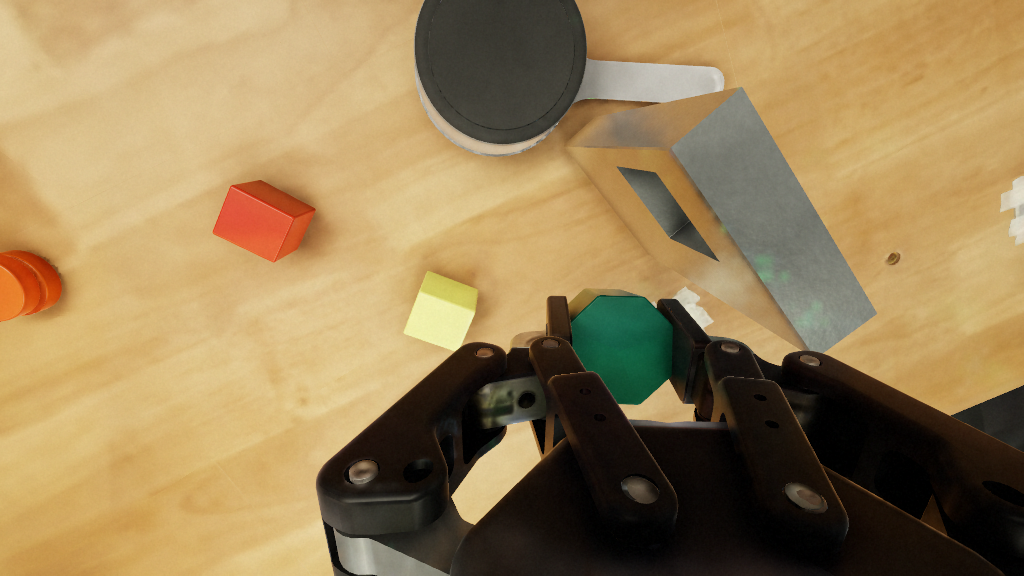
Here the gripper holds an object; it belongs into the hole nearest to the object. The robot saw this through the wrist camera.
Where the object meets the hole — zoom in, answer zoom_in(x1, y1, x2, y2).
zoom_in(480, 60, 940, 520)
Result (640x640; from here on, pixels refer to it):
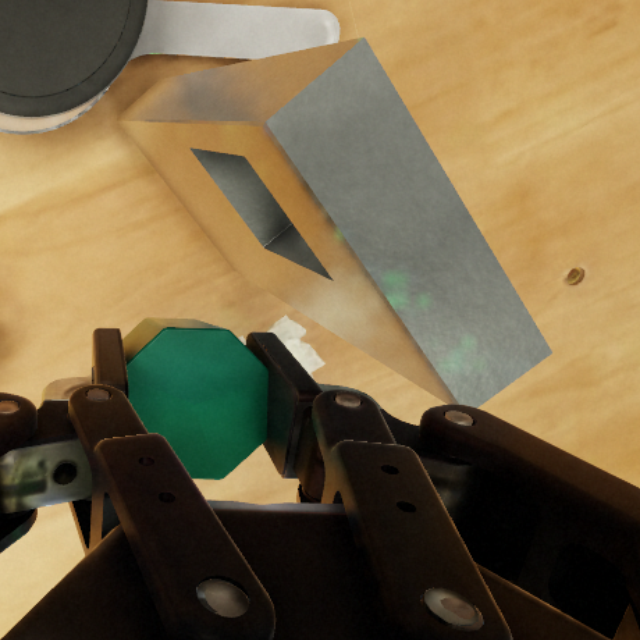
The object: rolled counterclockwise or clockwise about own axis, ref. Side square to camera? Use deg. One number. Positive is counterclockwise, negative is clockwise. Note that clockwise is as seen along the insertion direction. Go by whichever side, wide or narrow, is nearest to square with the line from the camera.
-15
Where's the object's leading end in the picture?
[231, 343]
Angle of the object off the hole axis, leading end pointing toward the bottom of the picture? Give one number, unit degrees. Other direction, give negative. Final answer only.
-4
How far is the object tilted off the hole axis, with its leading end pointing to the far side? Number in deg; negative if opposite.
+3
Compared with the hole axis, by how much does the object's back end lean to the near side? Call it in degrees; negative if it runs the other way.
+3
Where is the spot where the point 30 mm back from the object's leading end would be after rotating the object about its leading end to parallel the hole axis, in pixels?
[145, 412]
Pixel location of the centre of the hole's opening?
[255, 209]
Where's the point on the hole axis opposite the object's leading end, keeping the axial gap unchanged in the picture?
[172, 278]
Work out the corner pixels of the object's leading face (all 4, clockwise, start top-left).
[193, 315], [225, 324], [278, 379], [235, 358]
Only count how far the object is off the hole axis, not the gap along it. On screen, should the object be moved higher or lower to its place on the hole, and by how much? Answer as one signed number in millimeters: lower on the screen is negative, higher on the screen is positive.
+24 mm
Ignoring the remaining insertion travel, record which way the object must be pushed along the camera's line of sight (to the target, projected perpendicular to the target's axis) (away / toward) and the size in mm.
Away, 4 mm
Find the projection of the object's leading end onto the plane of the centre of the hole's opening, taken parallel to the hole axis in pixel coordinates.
[319, 273]
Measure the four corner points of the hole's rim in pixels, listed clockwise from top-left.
[188, 147], [244, 156], [334, 281], [263, 247]
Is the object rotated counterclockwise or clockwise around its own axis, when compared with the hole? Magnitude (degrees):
Counterclockwise, 16°
